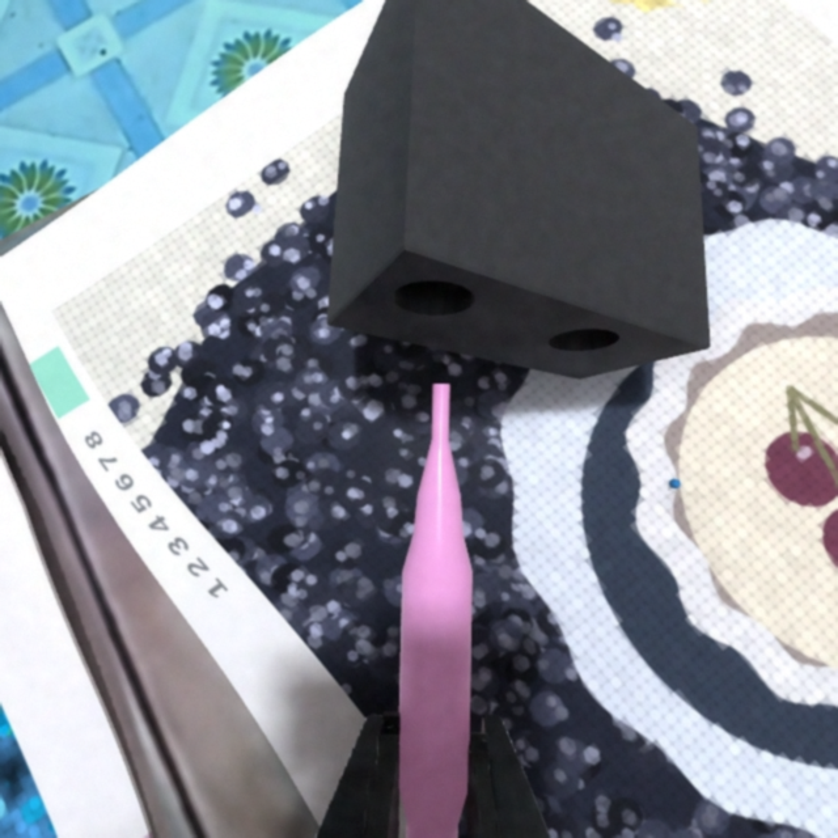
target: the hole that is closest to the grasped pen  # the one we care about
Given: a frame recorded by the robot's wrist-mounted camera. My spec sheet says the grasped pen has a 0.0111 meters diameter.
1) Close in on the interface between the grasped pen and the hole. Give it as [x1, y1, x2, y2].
[230, 220, 690, 680]
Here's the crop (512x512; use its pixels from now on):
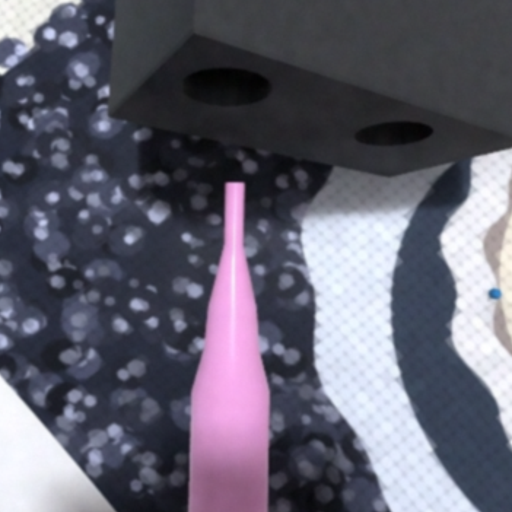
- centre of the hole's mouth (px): [226, 88]
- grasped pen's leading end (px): [234, 183]
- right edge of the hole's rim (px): [272, 89]
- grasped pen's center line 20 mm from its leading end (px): [232, 321]
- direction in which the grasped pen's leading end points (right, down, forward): [0.02, -1.00, 0.05]
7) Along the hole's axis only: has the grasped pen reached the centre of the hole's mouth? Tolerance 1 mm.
no
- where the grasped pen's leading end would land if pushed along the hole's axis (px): [237, 97]
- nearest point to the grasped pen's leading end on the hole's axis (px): [222, 178]
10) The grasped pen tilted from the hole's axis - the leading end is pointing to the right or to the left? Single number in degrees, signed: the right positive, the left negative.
-0.9
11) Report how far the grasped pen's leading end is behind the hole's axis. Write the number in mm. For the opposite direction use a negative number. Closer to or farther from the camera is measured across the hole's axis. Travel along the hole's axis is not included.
+3.1
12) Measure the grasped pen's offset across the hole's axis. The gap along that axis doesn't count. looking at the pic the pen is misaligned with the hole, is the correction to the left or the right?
to the left
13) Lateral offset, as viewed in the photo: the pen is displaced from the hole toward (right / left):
Right
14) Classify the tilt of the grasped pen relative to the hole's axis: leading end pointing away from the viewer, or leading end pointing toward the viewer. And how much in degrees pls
5.7 deg toward
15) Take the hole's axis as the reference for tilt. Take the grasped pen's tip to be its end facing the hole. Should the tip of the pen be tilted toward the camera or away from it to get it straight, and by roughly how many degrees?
Away from the camera, 5.7°
